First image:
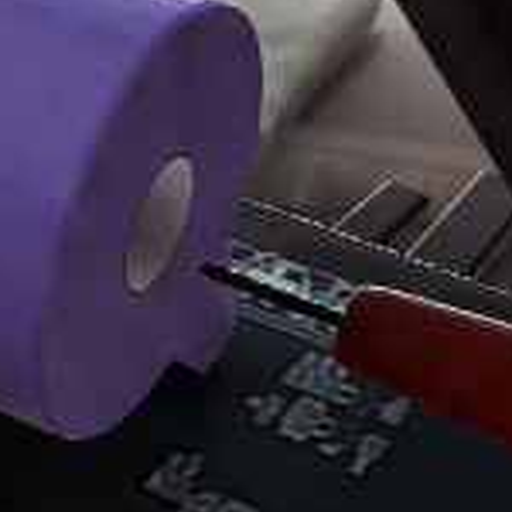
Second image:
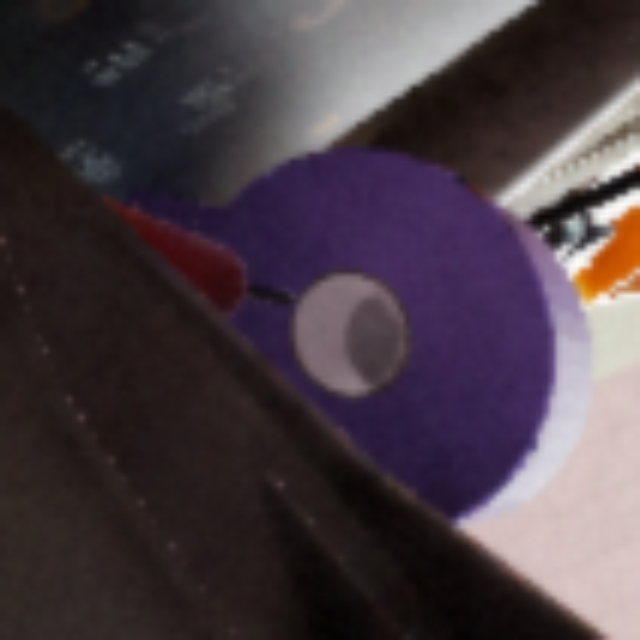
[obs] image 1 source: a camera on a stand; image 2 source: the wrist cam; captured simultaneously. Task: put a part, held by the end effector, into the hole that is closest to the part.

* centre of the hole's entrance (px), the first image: (160, 224)
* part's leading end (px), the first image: (192, 264)
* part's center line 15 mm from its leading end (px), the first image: (366, 330)
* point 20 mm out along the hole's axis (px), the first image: (392, 311)
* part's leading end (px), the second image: (293, 300)
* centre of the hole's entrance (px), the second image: (348, 333)
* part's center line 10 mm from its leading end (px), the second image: (237, 288)
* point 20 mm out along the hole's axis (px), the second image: (268, 317)
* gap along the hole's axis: 1.9 mm
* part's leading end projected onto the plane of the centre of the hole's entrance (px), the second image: (300, 301)
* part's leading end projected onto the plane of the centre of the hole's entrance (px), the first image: (171, 256)
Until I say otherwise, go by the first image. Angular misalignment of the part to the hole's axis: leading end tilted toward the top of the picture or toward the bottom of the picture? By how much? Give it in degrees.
0°
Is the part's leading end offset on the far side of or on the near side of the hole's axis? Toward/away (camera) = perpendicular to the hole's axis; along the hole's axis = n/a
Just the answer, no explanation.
far side
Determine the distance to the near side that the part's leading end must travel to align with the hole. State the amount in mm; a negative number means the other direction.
5.3
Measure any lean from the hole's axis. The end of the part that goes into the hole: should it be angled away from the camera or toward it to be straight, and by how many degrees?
Away from the camera, 9°
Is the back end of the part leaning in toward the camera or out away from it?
away
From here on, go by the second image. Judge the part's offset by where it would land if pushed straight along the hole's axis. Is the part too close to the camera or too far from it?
Too far
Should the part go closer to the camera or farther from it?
Closer
